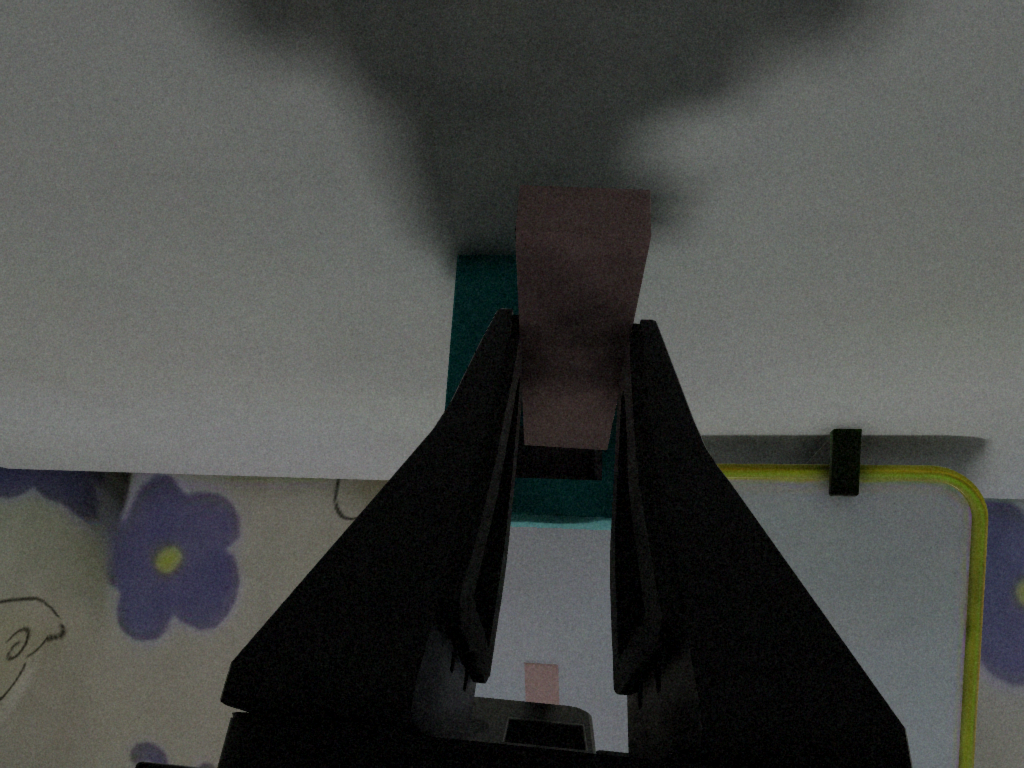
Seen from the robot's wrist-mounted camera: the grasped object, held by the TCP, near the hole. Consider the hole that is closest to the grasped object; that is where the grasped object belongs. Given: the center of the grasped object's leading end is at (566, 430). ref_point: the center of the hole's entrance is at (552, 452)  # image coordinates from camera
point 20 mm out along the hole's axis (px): (551, 432)
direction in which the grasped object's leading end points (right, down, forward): [0.03, 0.48, 0.87]

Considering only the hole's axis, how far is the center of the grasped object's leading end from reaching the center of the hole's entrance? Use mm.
Unclear when looking along the axis: roughly 0 to 17 mm. A side view would settle it.
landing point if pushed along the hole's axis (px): (566, 444)

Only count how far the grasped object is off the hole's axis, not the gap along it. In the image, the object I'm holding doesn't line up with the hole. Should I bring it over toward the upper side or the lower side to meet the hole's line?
lower

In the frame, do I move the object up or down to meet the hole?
down

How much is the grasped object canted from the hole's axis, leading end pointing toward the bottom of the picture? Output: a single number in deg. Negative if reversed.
10

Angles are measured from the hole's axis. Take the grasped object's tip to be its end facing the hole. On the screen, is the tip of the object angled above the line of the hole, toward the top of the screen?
No

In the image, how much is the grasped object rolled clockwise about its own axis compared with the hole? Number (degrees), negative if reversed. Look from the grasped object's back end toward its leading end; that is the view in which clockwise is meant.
1

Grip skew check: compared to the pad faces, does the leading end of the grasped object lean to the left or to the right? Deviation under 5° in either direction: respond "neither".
neither
